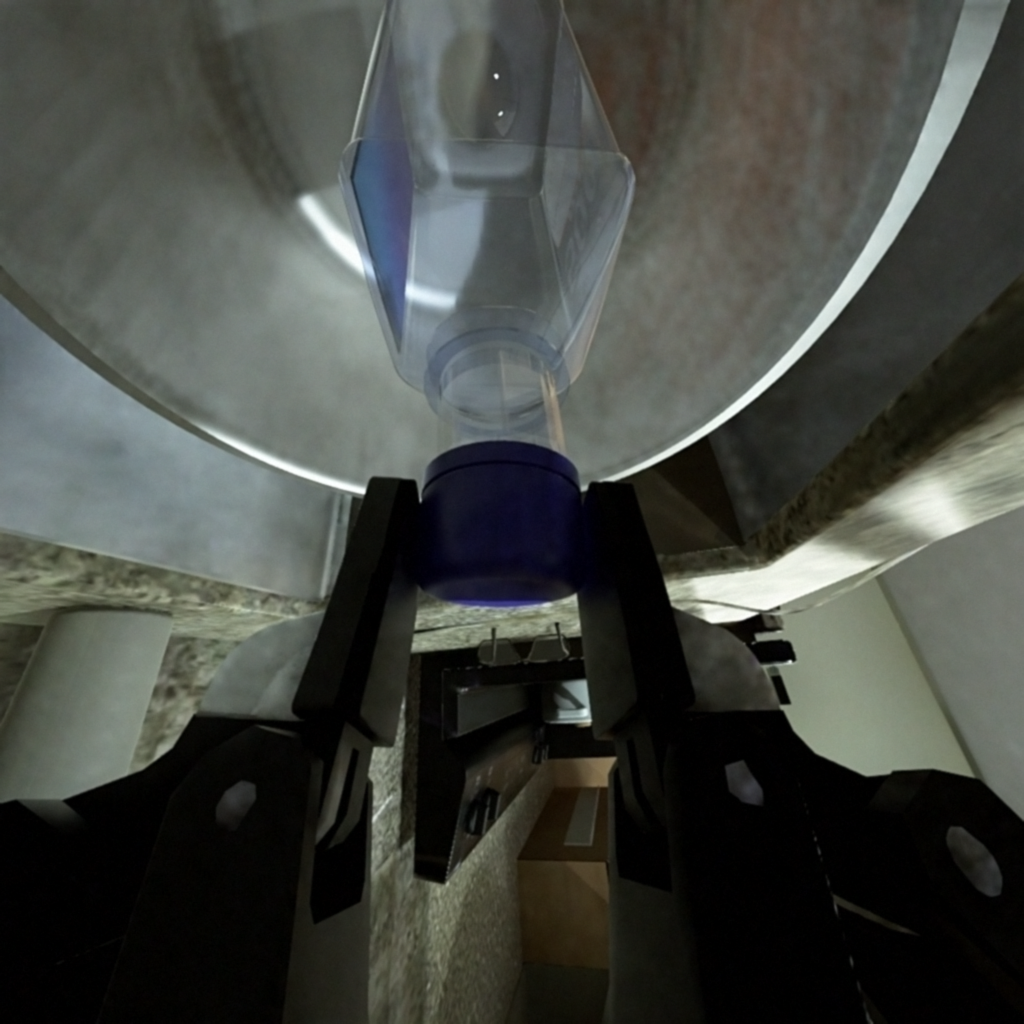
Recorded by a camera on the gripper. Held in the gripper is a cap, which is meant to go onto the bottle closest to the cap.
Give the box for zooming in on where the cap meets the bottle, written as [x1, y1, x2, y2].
[360, 380, 650, 670]
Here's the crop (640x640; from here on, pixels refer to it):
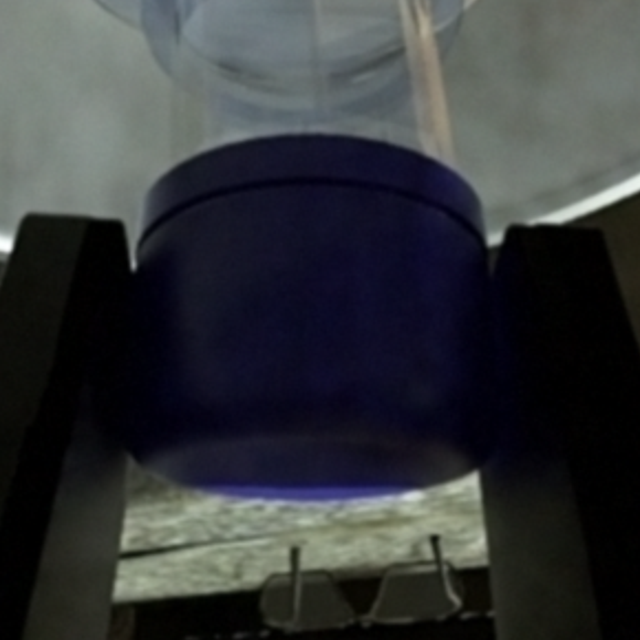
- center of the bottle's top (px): (316, 198)
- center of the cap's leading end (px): (312, 236)
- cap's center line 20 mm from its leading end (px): (312, 449)
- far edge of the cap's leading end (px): (318, 306)
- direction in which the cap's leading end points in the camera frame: [-0.01, -0.90, 0.43]
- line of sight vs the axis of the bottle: 59°
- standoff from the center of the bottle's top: 2 mm
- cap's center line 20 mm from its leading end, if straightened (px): (327, 449)
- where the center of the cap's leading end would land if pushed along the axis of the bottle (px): (311, 215)
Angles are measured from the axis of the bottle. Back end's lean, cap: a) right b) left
b
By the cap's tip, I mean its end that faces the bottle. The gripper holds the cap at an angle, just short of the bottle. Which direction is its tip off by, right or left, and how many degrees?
Right, 3 degrees
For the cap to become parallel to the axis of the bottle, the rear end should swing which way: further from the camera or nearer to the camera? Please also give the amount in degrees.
further, 1°
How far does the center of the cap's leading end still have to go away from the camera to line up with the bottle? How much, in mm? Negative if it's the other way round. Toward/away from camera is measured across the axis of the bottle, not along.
-3
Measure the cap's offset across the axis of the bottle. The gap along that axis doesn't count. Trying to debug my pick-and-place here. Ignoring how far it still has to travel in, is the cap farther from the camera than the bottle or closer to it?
Farther
